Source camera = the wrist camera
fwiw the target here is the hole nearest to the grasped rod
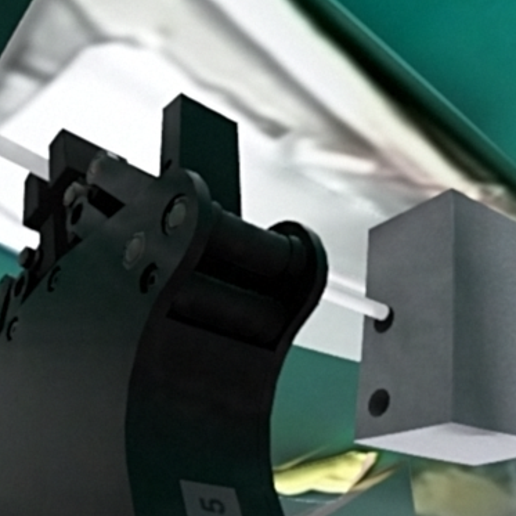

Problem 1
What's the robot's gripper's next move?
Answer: Swing the grasped rod's back end 4.8° away from the viewer, pivoting on its leading end. Move the grasped rod 2.1 mm toward the bottom of the picture and 2.4 mm away from the viewer. Then push it straight in.
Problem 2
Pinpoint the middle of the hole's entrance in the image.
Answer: (383, 319)
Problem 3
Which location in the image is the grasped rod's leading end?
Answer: (383, 312)
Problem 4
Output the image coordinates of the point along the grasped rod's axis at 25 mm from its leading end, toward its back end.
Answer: (327, 291)
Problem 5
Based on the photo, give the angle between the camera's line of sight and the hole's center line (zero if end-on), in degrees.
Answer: 49.1
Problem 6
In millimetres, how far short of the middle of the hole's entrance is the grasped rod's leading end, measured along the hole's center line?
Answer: 3.2 mm
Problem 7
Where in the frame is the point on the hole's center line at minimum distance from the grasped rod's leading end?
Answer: (376, 317)
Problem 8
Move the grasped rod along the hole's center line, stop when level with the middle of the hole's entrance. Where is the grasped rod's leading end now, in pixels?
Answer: (391, 315)
